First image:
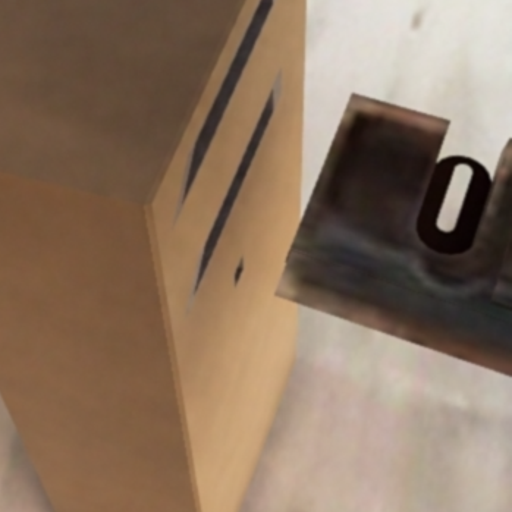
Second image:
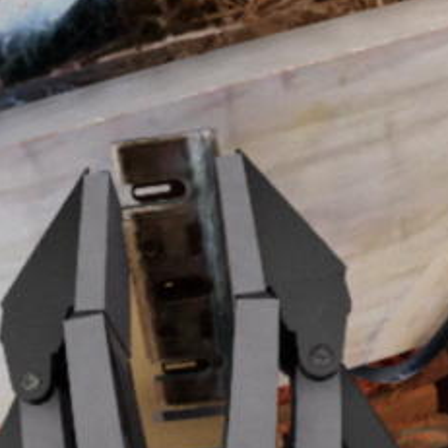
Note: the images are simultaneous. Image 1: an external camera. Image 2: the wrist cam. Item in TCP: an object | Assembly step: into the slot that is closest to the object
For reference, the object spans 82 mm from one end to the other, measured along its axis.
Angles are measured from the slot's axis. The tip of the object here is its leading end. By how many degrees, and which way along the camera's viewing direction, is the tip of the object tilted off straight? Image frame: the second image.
10° toward the camera

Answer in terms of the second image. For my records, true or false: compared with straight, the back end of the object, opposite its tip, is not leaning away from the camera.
False

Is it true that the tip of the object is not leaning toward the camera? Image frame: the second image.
No

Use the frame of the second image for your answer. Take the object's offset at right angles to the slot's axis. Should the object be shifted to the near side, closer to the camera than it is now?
No

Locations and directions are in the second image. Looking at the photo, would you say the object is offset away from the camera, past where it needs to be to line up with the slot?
No

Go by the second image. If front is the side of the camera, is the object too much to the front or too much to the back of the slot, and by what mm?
Too much to the front, 2.9 mm.
